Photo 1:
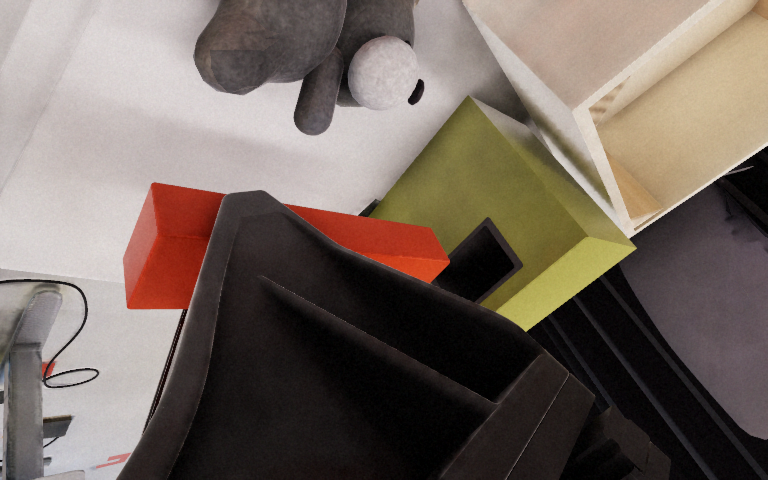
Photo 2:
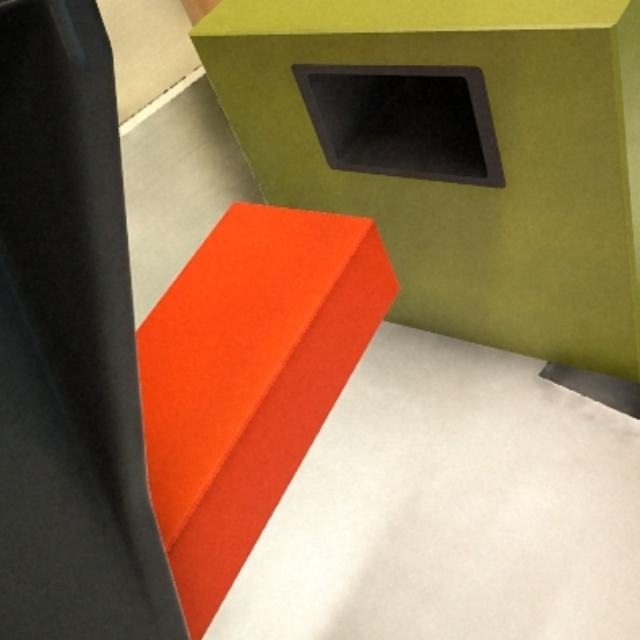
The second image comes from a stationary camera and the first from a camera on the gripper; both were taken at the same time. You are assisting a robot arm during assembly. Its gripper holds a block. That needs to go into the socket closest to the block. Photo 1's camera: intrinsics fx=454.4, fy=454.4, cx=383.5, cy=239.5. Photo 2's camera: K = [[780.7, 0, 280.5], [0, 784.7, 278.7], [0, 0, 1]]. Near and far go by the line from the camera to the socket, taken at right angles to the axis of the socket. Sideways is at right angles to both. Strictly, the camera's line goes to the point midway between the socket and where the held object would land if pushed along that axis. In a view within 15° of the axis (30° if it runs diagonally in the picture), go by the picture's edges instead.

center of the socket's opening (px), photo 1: [471, 271]
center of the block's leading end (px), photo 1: [417, 268]
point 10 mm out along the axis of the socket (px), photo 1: [456, 270]
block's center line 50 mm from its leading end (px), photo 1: [294, 259]
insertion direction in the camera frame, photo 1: [0.71, 0.09, 0.70]
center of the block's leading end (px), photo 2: [316, 242]
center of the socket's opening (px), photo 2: [395, 124]
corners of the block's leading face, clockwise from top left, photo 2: [233, 199], [375, 216], [402, 288], [268, 263]
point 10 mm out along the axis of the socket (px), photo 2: [368, 159]
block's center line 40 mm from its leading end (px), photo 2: [181, 446]
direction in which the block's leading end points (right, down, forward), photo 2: [0.49, -0.73, 0.47]
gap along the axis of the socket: 30.8 mm
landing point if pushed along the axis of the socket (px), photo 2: [403, 128]
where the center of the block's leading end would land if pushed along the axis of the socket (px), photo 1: [468, 272]
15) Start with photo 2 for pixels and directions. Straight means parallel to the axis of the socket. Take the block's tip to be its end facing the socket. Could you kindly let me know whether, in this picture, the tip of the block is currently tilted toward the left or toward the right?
The tip is tilted toward the left.
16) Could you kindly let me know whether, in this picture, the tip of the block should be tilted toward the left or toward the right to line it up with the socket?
The tip should be tilted toward the right.
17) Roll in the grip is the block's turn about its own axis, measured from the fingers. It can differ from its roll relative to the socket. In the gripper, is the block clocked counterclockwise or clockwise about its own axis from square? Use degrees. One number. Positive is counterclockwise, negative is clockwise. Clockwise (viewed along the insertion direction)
-7
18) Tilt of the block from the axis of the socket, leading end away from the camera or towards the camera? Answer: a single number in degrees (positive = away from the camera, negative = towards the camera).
0
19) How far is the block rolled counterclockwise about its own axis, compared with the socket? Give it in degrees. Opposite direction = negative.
0
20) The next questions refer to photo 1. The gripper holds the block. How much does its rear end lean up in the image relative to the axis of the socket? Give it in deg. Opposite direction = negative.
0
